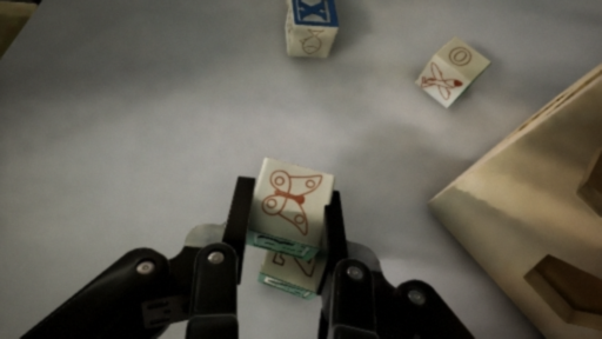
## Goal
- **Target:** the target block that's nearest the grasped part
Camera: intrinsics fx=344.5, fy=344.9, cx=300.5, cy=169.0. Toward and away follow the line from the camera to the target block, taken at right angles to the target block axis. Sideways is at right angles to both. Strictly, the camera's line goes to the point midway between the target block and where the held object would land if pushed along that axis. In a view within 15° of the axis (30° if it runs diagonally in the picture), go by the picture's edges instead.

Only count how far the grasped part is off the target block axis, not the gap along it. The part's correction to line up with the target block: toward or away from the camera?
Toward
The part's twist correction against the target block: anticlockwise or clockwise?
The twist correction is clockwise.
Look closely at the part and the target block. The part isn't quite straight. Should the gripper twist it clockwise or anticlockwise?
clockwise
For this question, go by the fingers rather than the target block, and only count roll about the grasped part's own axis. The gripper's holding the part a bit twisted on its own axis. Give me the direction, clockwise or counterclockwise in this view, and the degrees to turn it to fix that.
Counterclockwise, 8°
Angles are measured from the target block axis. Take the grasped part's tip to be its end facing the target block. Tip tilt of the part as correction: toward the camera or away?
As correction, the tip should be tilted 2° toward the camera.
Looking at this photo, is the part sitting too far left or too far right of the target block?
It's sitting too far left.
